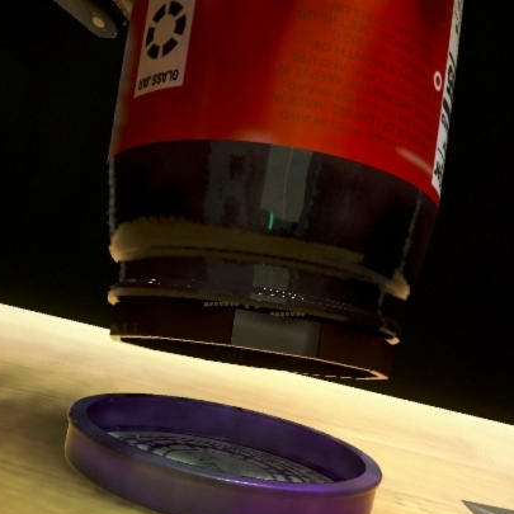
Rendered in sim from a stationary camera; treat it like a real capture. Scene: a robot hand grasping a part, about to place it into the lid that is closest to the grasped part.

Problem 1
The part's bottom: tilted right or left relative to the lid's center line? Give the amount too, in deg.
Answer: Right, 4°
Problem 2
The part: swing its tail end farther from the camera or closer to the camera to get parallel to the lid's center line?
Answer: Closer
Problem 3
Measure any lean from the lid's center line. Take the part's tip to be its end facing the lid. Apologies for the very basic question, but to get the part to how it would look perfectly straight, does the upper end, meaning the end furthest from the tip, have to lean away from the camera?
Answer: No
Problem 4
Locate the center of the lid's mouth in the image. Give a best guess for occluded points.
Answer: (227, 435)
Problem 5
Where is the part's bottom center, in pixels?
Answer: (247, 361)
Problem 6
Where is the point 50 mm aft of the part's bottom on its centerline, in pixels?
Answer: (279, 137)
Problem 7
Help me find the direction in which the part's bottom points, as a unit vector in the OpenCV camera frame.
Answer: [-0.14, 0.98, -0.12]
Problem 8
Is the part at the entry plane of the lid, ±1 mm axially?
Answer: No
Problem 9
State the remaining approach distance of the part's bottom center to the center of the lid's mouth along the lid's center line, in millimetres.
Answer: 16 mm
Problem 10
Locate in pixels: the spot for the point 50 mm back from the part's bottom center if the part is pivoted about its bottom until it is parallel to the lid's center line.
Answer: (298, 130)
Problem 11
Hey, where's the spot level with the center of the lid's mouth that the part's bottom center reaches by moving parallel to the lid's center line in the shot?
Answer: (231, 436)
